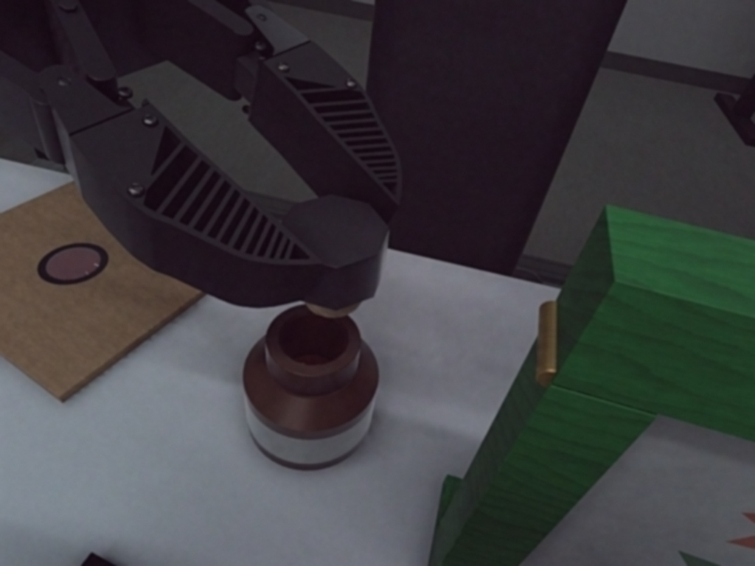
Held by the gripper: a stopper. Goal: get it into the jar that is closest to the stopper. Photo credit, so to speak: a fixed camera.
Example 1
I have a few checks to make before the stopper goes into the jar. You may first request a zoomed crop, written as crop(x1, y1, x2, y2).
crop(220, 190, 460, 430)
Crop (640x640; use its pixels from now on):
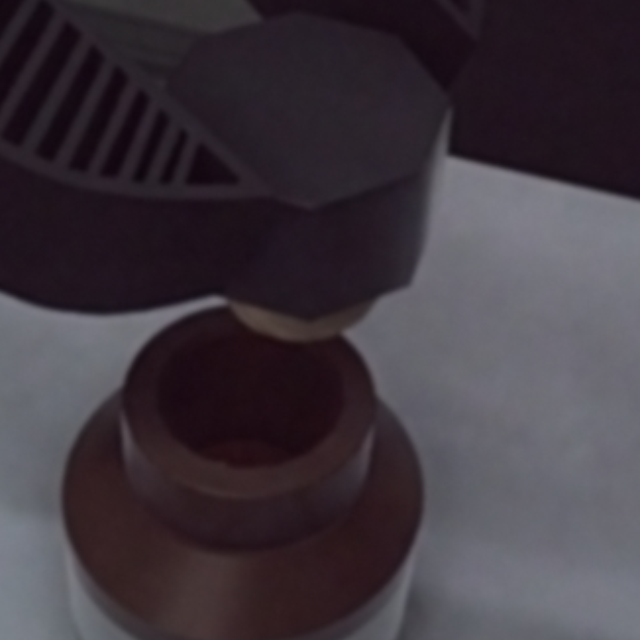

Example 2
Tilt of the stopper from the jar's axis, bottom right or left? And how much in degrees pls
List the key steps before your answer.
Bottom at (301, 281)
20 mm back along its center line: (302, 162)
If it were straight, that would be at (312, 156)
The difference has a component of 8.9 px left
At about 8.91 px/mm, that's 8.9 / 8.91 = 1.0 mm
Its upper end leans asin(1.0 / 20) = 3° that way, so its bottom points right
Final answer: Right, 3°

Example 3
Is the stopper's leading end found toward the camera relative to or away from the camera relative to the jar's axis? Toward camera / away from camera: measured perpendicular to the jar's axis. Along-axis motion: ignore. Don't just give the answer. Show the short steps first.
Bottom at (301, 281), jar at (250, 392)
Gap along the axis ≈ 22.5 mm
Pushed straight in, it lands at (292, 399)
Its miss has a component of 4.9 px toward the camera
Scale that way ≈ 5.75 px/mm
Offset = 4.9 / 5.75 = 0.9 mm
Final answer: Toward

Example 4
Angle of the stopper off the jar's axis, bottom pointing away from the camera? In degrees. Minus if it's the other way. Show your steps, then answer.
If it were straight, the stopper would be seen about 45° from end-on
It's seen about 42° from end-on
Its upper end leans 45 - 42 = 3° toward the camera, so its bottom points away from the camera
Final answer: 3
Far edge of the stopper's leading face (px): (304, 223)
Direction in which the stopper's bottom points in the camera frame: [-0.07, 0.69, 0.72]
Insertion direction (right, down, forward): [-0.12, 0.72, 0.68]
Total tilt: 4°
